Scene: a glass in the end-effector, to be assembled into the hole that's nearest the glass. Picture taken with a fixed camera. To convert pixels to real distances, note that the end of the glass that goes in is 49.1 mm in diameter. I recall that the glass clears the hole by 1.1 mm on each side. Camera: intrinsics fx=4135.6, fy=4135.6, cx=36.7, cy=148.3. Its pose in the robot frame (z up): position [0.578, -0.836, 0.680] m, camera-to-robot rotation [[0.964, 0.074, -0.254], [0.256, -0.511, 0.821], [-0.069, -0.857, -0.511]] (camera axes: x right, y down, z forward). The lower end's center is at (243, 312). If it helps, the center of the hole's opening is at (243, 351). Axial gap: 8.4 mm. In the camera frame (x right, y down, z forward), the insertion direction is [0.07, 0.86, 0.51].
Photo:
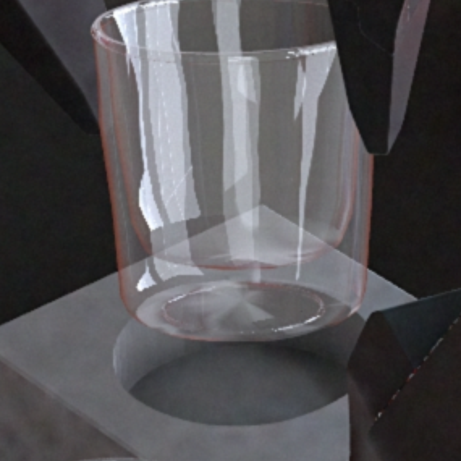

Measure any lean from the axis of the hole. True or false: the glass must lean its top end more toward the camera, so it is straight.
True
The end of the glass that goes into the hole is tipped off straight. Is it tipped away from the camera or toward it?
toward
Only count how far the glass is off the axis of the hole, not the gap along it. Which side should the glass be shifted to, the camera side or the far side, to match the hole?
The camera side, 1.3 mm.
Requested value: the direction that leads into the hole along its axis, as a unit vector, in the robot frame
[0.00, 0.00, -1.00]
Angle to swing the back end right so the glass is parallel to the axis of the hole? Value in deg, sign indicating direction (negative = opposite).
-1
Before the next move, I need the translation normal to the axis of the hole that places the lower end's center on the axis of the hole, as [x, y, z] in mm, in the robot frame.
[-0.1, -1.4, 0.0]
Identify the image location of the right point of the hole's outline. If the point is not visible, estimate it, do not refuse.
(376, 345)
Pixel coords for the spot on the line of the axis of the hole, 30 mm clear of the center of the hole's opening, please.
(236, 221)
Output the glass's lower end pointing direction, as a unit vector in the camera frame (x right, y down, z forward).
[0.04, 0.97, 0.25]
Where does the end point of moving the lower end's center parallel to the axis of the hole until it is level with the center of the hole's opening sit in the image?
(245, 347)
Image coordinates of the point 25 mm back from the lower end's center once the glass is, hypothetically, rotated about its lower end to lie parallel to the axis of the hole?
(238, 203)
